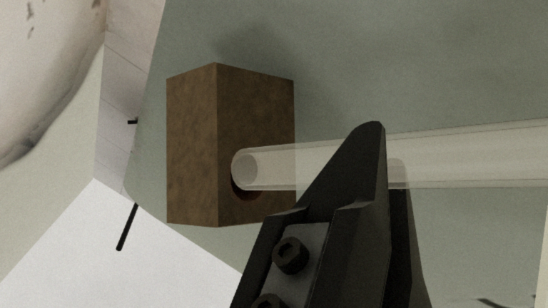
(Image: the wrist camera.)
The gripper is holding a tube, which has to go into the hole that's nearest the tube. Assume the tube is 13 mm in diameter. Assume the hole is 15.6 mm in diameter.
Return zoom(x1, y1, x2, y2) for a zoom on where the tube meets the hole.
zoom(110, 70, 340, 300)
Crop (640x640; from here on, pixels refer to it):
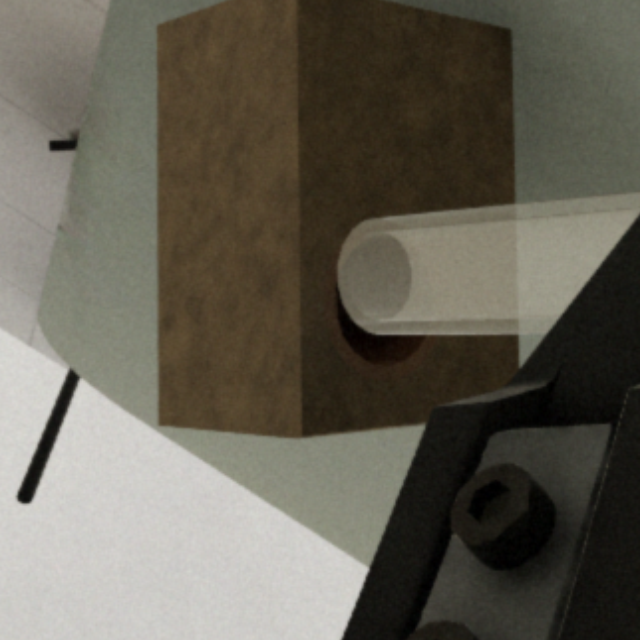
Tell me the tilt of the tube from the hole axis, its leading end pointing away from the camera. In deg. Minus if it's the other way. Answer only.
-3
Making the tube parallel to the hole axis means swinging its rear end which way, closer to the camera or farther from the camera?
Closer
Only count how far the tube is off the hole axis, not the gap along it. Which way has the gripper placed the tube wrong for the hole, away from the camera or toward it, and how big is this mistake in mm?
Toward the camera, 7.1 mm.
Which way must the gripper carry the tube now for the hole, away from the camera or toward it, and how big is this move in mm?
Away from the camera, 7.1 mm.
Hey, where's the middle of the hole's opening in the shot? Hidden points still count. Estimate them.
x=386, y=300
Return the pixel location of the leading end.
x=380, y=276
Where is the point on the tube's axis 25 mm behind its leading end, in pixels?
x=563, y=265
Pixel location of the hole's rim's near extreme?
x=334, y=303
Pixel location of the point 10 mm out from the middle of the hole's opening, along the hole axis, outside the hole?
x=445, y=298
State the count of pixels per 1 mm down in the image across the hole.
8.4
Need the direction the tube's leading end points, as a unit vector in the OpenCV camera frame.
[-0.75, 0.06, 0.66]
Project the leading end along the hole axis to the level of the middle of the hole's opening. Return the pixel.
x=339, y=278
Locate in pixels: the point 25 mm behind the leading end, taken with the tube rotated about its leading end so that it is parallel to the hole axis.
x=554, y=266
